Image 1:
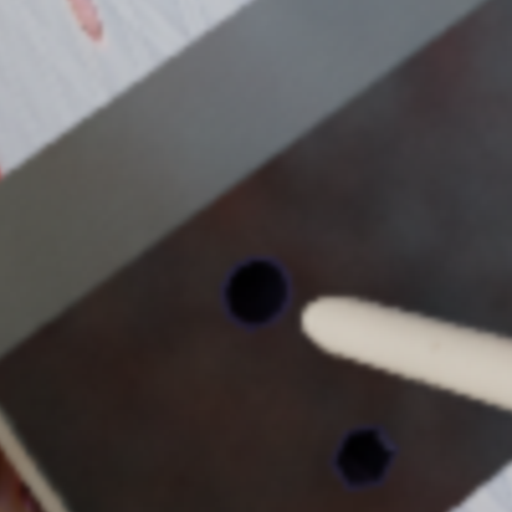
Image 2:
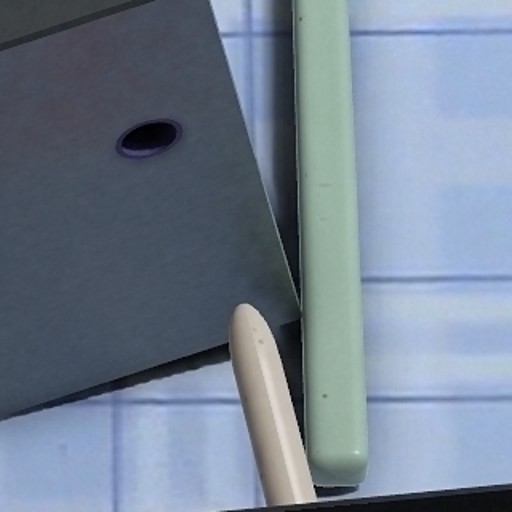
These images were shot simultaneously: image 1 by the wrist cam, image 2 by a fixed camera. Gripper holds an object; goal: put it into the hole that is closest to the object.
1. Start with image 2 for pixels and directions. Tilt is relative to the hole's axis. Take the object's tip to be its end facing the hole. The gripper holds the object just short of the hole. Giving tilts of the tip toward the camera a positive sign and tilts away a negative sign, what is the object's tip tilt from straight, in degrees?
+12°
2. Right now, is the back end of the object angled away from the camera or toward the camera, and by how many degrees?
Away from the camera, 12 degrees
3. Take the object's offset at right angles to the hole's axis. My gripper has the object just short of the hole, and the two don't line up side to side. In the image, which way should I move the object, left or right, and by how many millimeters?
Left, 3.9 mm
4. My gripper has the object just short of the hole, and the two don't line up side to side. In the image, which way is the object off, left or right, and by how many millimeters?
Right, 3.9 mm
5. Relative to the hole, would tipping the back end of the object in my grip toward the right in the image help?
Yes
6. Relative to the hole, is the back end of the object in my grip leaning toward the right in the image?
No
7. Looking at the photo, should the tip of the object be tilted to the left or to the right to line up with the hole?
To the left.
